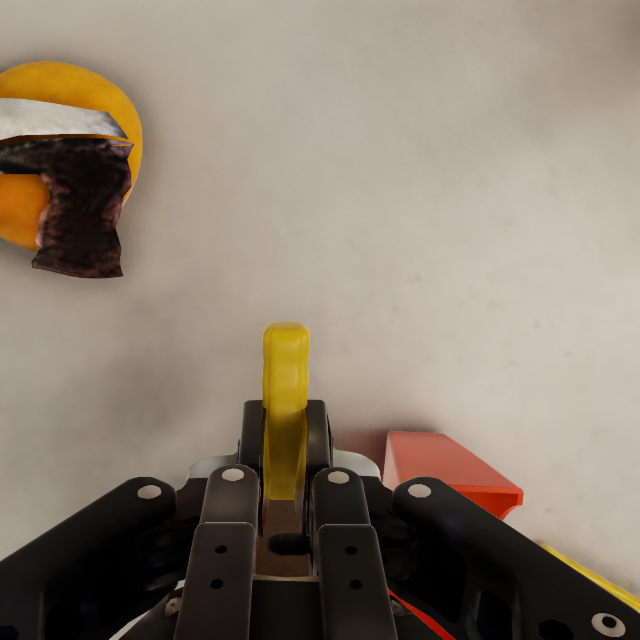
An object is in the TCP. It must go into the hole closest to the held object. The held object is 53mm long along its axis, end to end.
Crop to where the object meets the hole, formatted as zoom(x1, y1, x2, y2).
zoom(160, 280, 500, 620)
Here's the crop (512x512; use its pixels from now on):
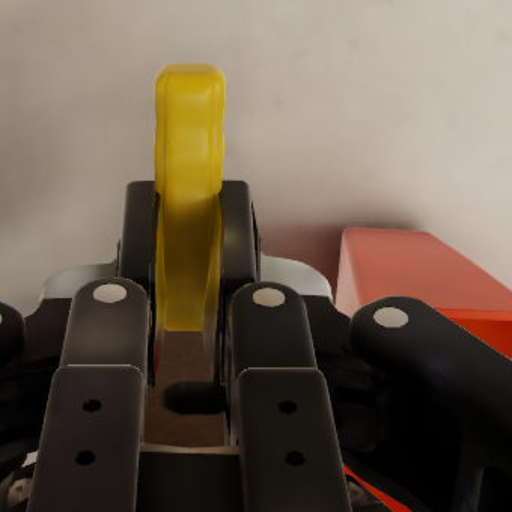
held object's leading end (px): (185, 320)
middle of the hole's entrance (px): (198, 397)
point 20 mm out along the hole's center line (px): (201, 305)
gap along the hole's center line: 16.4 mm
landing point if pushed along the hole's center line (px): (182, 396)
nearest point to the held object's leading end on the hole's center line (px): (200, 321)
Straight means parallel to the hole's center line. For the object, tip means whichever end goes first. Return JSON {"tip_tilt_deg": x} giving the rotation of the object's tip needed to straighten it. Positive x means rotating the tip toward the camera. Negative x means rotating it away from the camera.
{"tip_tilt_deg": 6}
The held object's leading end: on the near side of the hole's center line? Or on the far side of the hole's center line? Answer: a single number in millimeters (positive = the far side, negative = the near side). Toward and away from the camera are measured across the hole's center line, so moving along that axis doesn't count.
0.3
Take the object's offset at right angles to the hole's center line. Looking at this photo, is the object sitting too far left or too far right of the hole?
It's sitting too far left.
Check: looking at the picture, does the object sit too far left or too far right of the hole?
Too far left
